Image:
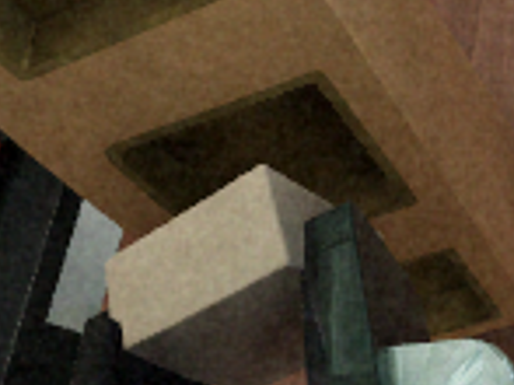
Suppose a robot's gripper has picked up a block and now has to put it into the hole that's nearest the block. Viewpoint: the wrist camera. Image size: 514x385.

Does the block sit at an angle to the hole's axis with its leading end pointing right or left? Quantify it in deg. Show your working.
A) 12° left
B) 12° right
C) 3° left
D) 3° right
Leading end at [244, 249]
10 mm back along its center line: [257, 311]
If it were straight, that would be at [242, 312]
The difference has a component of 14.8 px right
At about 7.45 px/mm, that's 14.8 / 7.45 = 2.0 mm
Its tail end leans asin(2.0 / 10) = 12° that way, so its leading end points left
Answer: A
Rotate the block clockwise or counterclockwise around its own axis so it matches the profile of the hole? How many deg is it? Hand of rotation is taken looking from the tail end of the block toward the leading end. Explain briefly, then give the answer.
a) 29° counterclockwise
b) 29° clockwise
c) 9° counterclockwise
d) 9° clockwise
Across its leading end, its midline runs from [169, 291] to [329, 200]
Matched to the hole, that would run from [159, 286] to [338, 206]
So it's rolled about 9° counterclockwise
Answer: d
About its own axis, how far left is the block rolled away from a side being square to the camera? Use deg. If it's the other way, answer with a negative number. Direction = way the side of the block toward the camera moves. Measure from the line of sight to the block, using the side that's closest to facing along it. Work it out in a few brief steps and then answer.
Across its leading end, its midline runs from [169, 291] to [329, 200]
Square to the camera, that would run from [141, 268] to [347, 227]
So it's rolled about 34° left
Answer: 34
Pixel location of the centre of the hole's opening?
[264, 180]
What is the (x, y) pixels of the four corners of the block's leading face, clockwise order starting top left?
[96, 262], [262, 159], [384, 232], [231, 315]
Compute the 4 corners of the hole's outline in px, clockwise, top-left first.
[112, 153], [314, 81], [406, 201], [227, 252]
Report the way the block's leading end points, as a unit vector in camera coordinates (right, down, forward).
[-0.16, -0.64, 0.75]
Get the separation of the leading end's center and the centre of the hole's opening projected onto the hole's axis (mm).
13.2
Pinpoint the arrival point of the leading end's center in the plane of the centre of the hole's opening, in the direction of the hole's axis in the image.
[247, 174]
